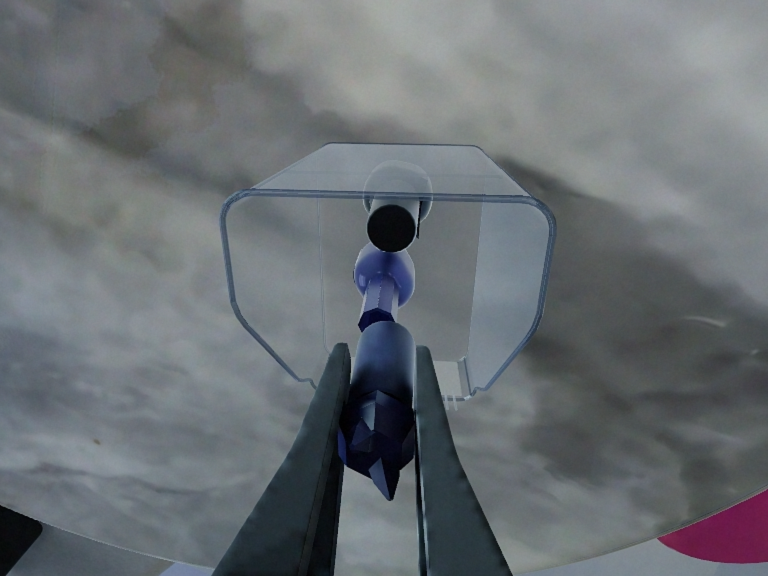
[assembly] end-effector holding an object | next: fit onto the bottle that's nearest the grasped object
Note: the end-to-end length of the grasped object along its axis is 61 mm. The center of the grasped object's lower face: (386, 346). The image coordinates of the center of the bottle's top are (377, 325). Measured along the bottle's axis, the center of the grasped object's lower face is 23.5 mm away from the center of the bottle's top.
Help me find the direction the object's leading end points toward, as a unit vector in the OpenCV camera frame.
[0.06, -0.37, 0.93]
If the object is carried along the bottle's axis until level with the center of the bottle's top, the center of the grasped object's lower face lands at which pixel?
(390, 316)
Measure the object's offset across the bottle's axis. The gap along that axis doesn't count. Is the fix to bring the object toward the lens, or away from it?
Away from the lens, 4.9 mm.
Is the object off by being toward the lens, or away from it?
Toward the lens, 4.9 mm.
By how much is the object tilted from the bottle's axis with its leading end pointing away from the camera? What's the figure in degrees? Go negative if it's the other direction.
1
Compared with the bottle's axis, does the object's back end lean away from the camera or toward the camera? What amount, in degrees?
Toward, 1 degree
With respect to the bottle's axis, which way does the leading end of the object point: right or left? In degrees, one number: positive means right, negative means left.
0
